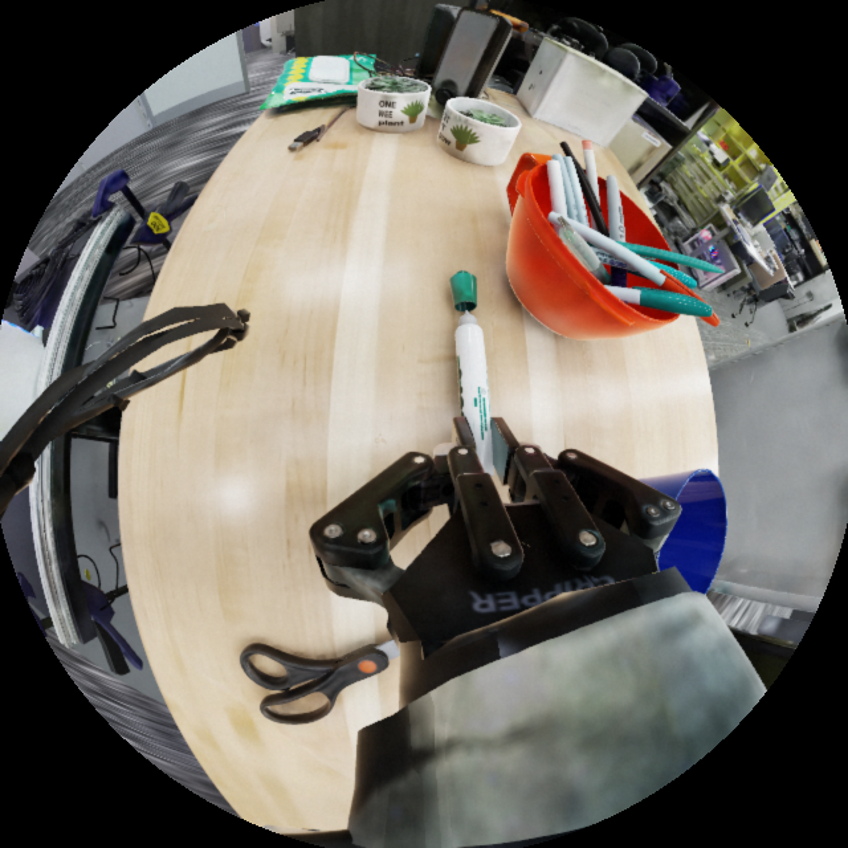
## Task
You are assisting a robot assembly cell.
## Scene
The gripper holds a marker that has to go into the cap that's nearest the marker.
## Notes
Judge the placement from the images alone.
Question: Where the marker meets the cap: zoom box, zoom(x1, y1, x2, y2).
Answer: zoom(390, 270, 530, 410)
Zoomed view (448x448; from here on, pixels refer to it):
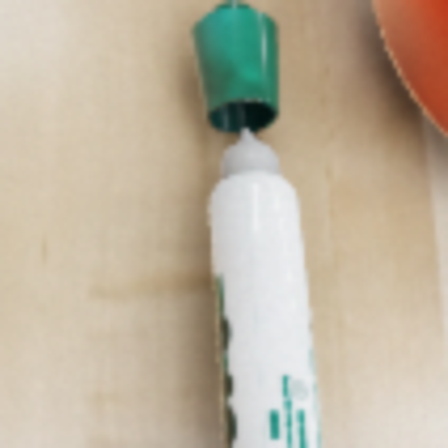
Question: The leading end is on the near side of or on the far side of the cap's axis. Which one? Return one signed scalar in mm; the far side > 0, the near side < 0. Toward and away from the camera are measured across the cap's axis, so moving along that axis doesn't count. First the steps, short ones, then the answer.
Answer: Leading end at (245, 129), cap at (243, 117)
Gap along the axis ≈ 4.2 mm
Pushed straight in, it lands at (244, 112)
Its miss has a component of 4.9 px to the near side
Scale that way ≈ 2.37 px/mm
Offset = 4.9 / 2.37 = 2.1 mm
So: -2.1
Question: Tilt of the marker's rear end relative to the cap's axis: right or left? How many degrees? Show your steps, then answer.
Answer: Leading end at (245, 129)
50 mm back along its center line: (266, 357)
If it were straight, that would be at (266, 364)
The difference has a component of 1.2 px right
At about 5.33 px/mm, that's 1.2 / 5.33 = 0.2 mm
Its rear end leans asin(0.2 / 50) = 0° that way
So: 0°
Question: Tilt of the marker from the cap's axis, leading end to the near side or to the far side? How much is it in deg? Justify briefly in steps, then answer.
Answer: If it were straight, the marker would be seen about 61° from end-on
It's seen about 56° from end-on
Its rear end leans 61 - 56 = 5° to the near side, so its leading end points to the far side
So: far side, 5°
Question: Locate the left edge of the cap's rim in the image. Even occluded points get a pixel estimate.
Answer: (209, 119)
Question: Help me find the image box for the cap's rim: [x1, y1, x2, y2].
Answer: [210, 100, 276, 133]
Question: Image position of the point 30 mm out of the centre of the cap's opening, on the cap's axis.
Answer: (255, 248)
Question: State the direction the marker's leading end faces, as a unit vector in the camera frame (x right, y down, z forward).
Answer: [-0.02, -0.98, 0.22]
